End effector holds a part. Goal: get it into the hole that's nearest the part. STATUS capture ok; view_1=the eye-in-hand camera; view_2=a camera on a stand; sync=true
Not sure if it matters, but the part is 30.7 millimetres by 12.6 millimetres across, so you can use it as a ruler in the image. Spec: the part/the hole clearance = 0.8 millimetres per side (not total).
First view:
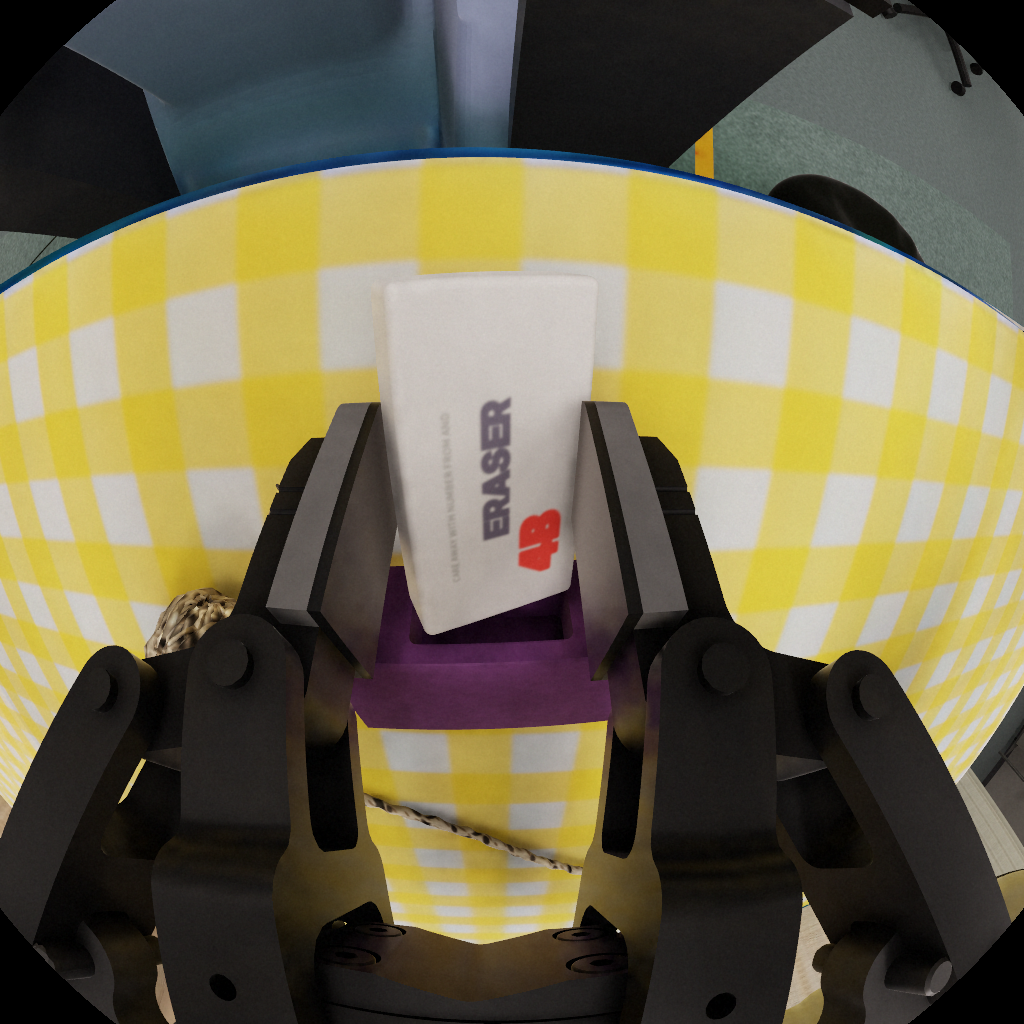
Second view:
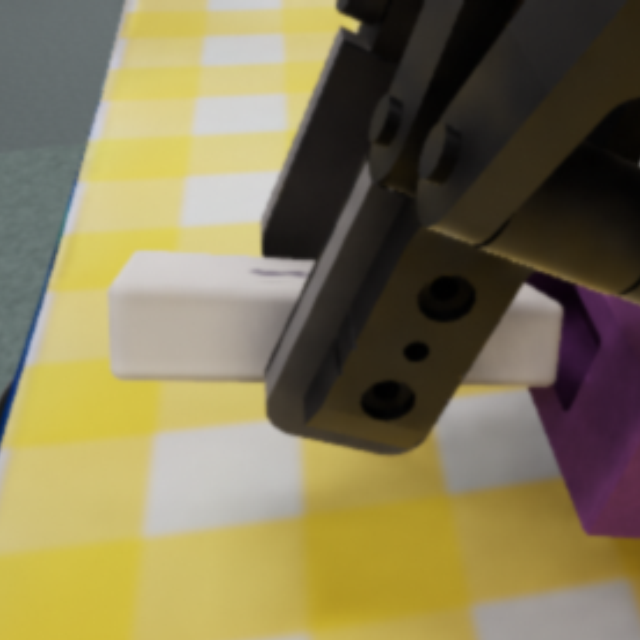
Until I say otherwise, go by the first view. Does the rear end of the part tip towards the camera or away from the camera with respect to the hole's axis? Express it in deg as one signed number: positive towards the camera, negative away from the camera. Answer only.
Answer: -9.1
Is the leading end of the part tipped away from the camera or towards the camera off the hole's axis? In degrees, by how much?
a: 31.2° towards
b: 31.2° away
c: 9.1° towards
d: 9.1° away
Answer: c
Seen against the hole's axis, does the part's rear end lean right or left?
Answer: Right
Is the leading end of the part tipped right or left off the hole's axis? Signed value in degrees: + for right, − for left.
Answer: -1.6
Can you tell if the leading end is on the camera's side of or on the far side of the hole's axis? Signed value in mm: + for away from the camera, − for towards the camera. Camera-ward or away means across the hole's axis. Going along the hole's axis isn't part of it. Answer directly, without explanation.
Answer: 2.3
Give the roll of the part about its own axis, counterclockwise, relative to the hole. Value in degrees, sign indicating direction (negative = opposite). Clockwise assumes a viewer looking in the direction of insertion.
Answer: 23.2
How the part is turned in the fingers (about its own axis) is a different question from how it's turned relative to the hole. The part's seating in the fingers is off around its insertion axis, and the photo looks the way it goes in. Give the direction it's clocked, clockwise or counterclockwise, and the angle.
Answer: counterclockwise, 24.9°
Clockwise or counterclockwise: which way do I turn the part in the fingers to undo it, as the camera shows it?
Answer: clockwise
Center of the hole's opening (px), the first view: (490, 613)
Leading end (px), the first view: (490, 594)
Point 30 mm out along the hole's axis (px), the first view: (482, 500)
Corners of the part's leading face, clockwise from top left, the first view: (408, 596), (542, 556), (572, 591), (427, 640)
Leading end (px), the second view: (531, 324)
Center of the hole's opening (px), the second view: (554, 316)
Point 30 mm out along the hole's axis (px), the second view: (368, 283)
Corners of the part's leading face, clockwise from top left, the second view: (509, 269), (567, 303), (557, 389), (502, 341)
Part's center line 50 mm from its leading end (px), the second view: (193, 312)
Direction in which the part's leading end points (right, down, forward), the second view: [0.95, 0.00, 0.32]
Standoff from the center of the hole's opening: 3.0 mm
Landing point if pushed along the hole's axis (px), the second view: (548, 327)
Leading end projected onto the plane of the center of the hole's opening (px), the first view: (491, 603)
